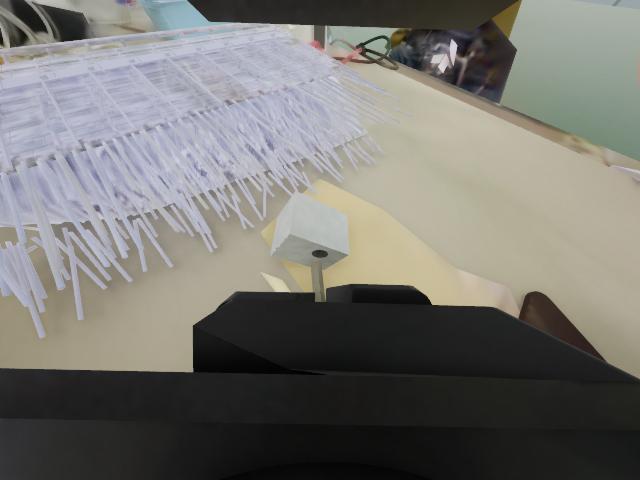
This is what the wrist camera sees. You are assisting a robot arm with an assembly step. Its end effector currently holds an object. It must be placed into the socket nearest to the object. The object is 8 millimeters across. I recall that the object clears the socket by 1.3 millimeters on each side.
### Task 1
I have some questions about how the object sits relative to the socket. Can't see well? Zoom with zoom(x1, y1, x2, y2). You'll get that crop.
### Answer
zoom(260, 230, 360, 330)
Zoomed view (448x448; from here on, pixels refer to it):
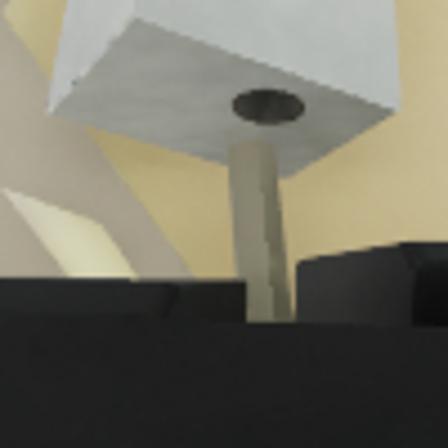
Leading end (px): [250, 149]
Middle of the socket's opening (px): [268, 107]
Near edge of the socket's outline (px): [269, 91]
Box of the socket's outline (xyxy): [236, 91, 300, 122]
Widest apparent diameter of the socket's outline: 64 px
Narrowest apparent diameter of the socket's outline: 31 px
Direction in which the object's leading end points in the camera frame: [-0.09, -0.84, 0.54]
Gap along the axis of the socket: 6 mm
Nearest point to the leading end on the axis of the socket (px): [267, 141]
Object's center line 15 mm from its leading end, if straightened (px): [246, 237]
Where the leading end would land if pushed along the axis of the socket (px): [252, 115]

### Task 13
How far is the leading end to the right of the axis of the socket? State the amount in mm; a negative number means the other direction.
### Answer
-3

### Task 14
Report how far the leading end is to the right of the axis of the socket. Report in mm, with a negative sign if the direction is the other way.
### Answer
-3

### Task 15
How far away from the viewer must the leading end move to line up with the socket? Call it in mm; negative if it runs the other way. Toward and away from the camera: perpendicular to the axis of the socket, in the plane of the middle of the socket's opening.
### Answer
-3
